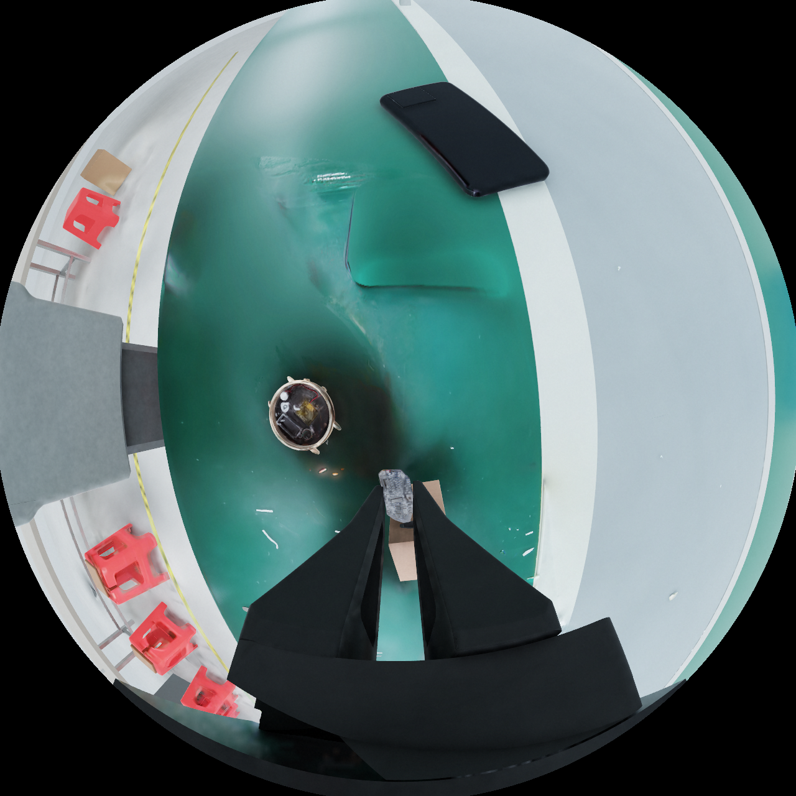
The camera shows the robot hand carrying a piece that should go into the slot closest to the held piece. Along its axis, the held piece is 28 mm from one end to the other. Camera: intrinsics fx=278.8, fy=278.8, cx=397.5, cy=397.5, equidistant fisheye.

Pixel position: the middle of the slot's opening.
(419, 523)
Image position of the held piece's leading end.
(405, 522)
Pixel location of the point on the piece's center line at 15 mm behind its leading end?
(398, 496)
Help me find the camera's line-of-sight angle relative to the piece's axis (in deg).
48
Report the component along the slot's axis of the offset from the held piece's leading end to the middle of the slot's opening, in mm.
5
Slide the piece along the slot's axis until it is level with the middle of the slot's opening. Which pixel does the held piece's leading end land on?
(406, 529)
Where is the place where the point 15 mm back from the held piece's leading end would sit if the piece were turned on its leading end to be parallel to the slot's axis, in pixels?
(398, 495)
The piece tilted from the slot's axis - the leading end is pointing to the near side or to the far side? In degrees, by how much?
0 degrees
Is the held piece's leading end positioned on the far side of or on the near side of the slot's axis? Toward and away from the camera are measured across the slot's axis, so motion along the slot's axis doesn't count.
Near side
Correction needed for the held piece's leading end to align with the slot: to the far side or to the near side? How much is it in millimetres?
2 mm to the far side
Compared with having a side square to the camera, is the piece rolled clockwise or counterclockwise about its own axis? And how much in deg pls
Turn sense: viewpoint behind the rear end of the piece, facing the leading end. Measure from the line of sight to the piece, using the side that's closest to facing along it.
10 degrees clockwise
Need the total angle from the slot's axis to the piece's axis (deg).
1
